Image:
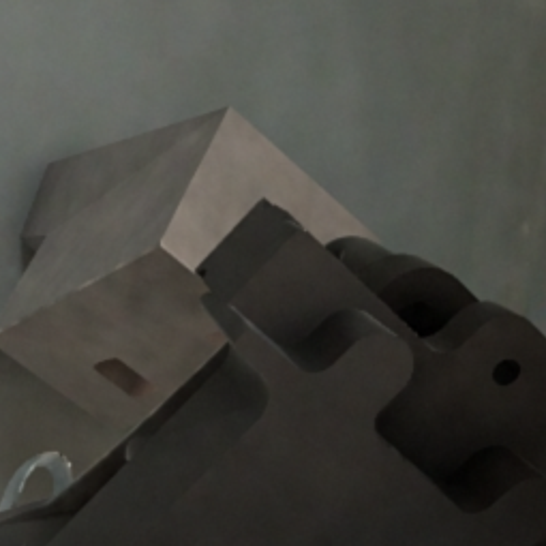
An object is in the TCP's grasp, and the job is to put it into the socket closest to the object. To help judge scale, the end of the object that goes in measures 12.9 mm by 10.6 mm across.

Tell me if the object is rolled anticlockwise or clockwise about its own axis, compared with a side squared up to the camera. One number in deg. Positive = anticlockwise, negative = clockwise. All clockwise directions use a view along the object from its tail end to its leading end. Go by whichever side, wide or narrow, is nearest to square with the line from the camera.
-12
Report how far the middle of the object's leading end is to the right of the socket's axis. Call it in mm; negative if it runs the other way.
-6.3
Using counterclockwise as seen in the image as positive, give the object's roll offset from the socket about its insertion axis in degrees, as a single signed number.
9
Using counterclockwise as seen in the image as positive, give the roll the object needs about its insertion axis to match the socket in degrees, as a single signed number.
-9
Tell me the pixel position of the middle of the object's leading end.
(55, 458)
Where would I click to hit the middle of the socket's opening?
(124, 378)
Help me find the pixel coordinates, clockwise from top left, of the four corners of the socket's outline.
(89, 365), (115, 356), (161, 391), (133, 398)
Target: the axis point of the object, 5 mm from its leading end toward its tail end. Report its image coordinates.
(46, 475)
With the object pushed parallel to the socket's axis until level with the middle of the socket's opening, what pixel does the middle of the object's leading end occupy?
(99, 371)
